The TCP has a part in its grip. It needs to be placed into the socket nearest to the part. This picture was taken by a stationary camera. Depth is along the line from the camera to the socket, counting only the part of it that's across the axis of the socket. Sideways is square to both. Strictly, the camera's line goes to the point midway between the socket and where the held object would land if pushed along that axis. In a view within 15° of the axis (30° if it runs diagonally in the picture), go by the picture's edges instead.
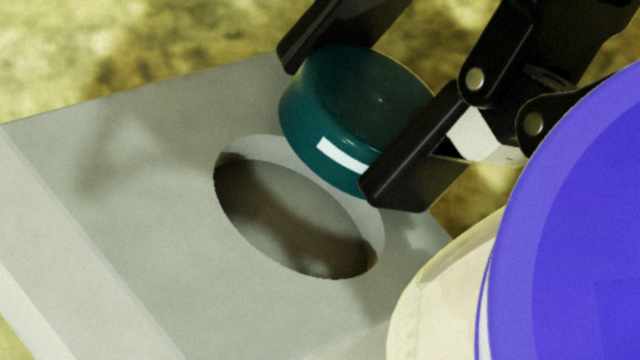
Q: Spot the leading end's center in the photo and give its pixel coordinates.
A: (351, 140)
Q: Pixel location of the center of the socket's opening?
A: (300, 205)
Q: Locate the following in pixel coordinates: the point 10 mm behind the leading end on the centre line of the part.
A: (371, 112)
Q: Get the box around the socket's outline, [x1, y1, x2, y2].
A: [213, 134, 384, 279]
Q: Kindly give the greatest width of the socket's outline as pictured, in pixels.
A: 191 px
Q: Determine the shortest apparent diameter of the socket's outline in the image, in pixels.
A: 117 px
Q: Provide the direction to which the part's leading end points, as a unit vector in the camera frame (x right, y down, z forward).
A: [-0.47, 0.66, 0.59]
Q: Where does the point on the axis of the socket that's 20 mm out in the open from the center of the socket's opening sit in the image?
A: (339, 147)
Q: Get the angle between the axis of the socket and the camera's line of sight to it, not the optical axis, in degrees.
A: 52.1 deg
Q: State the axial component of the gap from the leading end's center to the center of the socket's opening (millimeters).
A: 3.0 mm
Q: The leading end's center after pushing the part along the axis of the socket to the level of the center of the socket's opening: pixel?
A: (345, 148)
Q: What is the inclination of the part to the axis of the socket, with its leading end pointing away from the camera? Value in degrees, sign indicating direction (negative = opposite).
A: -1.1
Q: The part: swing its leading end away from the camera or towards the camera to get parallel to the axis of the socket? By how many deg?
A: Away, 1.1 deg
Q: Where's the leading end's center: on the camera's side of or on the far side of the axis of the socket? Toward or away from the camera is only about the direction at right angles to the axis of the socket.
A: Far side
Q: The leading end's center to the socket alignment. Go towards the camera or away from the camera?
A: Towards
